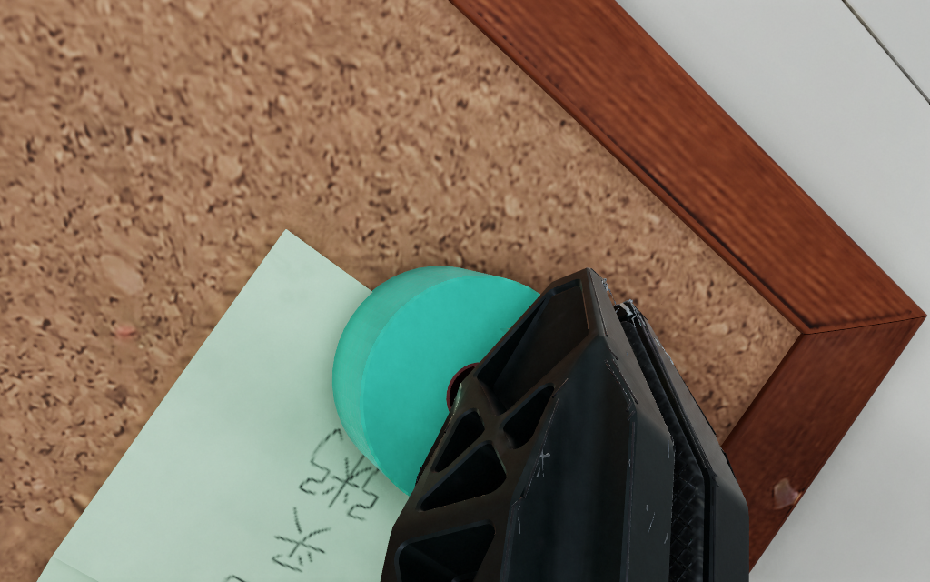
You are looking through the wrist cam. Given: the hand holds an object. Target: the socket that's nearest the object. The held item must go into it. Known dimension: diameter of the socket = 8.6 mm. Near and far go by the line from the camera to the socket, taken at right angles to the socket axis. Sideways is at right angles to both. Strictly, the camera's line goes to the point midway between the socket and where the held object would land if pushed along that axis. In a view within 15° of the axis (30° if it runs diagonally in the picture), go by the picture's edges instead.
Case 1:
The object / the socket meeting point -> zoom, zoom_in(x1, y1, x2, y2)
zoom_in(360, 190, 670, 500)
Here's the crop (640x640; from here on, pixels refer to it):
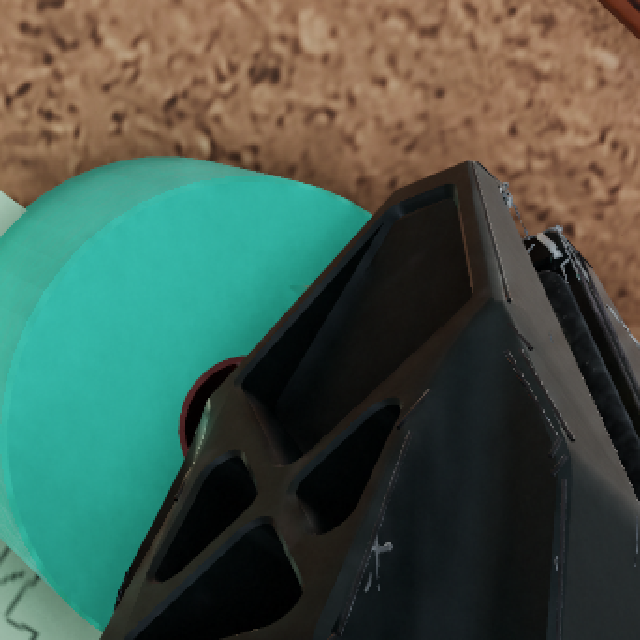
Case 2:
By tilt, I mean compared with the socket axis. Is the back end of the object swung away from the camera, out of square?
Yes
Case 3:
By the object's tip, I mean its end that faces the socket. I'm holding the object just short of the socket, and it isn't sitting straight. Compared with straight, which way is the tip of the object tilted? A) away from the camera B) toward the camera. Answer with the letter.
B
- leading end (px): [289, 286]
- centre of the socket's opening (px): [245, 424]
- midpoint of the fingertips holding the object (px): [496, 228]
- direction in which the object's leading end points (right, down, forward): [-0.48, -0.15, 0.86]
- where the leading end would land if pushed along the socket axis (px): [271, 279]
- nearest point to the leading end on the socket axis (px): [262, 434]
